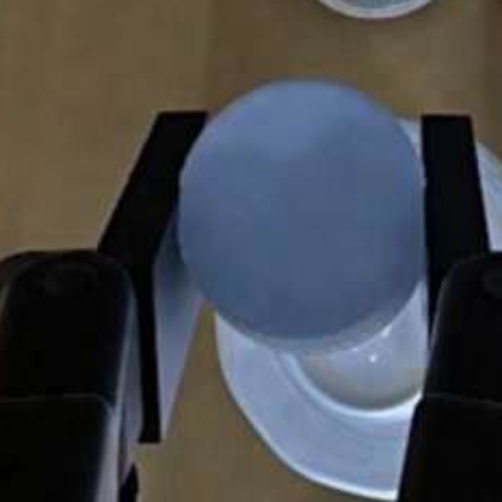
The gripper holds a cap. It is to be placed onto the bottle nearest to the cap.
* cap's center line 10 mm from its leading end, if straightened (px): (302, 223)
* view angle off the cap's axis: 12°
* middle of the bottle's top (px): (367, 315)
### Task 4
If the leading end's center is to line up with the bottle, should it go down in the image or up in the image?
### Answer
down
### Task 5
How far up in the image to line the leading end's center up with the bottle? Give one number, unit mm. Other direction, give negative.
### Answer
-11.3
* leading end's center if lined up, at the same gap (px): (358, 322)
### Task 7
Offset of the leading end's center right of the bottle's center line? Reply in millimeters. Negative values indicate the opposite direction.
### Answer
-5.9
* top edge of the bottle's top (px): (366, 219)
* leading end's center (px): (311, 225)
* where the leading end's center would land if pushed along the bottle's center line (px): (324, 228)
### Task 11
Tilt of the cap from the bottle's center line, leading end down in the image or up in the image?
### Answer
down
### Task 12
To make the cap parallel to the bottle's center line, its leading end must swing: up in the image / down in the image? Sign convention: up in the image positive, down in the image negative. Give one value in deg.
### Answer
9
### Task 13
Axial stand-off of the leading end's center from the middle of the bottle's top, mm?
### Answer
Unclear when looking along the axis: probably 4 to 23 mm. A side view would help.
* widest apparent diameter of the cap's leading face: 251 px
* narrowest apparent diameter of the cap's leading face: 237 px
